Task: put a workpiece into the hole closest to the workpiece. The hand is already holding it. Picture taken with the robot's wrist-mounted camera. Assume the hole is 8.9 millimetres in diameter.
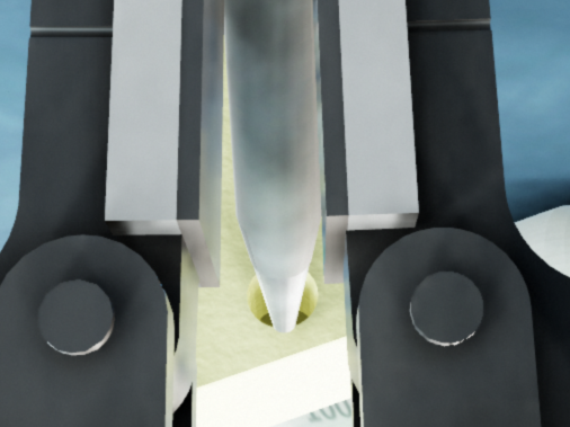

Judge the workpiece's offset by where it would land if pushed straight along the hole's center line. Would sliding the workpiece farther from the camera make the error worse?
No
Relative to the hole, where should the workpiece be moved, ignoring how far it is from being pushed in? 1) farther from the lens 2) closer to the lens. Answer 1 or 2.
1
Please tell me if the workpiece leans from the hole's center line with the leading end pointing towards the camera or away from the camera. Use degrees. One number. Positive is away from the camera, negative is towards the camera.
-15
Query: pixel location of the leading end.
[284, 323]
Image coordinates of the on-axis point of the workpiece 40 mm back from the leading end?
[273, 82]
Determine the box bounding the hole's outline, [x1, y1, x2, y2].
[246, 262, 318, 328]
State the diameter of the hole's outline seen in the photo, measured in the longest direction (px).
71 px
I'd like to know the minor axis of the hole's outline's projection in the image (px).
65 px
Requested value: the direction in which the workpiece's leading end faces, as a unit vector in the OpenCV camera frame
[-0.03, 0.70, 0.72]
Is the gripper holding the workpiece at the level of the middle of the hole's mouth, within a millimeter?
Yes
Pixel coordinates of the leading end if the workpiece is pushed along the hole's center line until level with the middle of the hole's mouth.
[284, 326]
